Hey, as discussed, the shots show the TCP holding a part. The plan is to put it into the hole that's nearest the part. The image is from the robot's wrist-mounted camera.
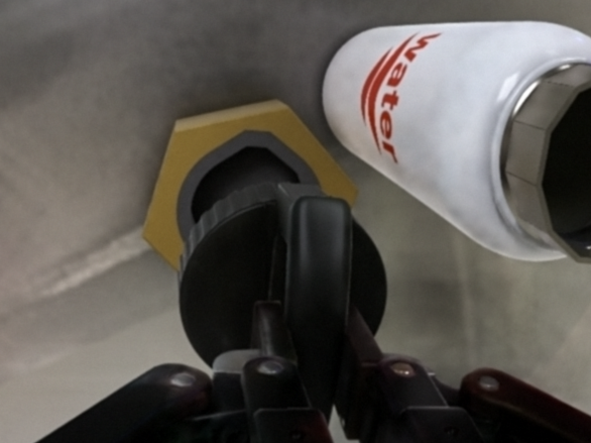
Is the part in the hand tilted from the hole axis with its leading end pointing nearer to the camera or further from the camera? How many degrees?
0°
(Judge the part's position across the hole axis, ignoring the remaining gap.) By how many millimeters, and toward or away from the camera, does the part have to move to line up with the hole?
17.2 mm away from the camera.
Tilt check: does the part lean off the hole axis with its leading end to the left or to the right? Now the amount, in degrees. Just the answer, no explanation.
0°
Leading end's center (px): [276, 277]
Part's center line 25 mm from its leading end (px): [287, 307]
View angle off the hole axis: 16°
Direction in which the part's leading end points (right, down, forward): [-0.09, -0.37, 0.93]
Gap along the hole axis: 143.8 mm
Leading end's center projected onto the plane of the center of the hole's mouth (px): [242, 185]
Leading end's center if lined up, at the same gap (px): [289, 319]
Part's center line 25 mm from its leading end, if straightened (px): [287, 307]
